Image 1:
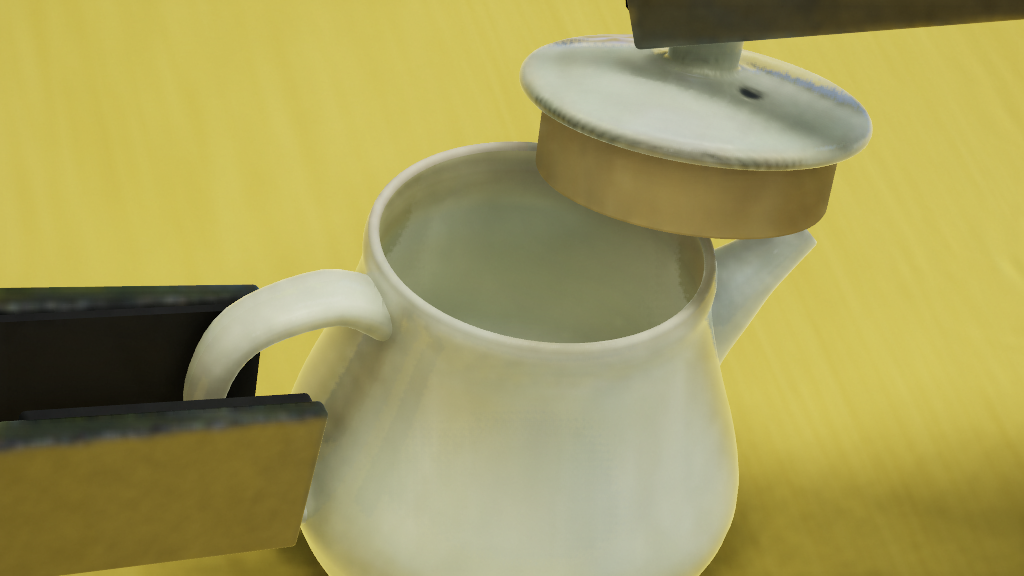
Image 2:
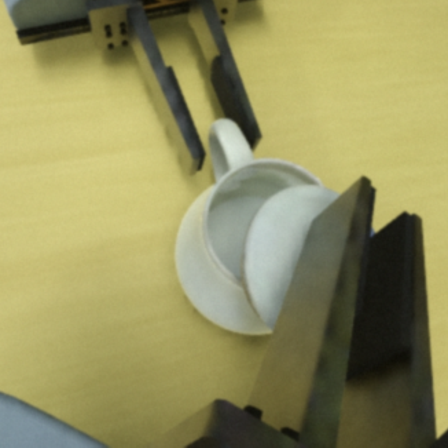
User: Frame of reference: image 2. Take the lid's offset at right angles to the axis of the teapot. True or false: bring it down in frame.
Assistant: False
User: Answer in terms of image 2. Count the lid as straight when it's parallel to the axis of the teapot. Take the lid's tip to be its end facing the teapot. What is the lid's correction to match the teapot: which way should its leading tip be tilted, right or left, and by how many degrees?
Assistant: Right, 15 degrees
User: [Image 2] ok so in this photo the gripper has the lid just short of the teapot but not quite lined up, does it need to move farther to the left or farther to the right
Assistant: farther to the left
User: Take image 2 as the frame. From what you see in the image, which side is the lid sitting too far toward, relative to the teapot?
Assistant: The right
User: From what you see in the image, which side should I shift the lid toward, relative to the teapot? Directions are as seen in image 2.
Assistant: The left
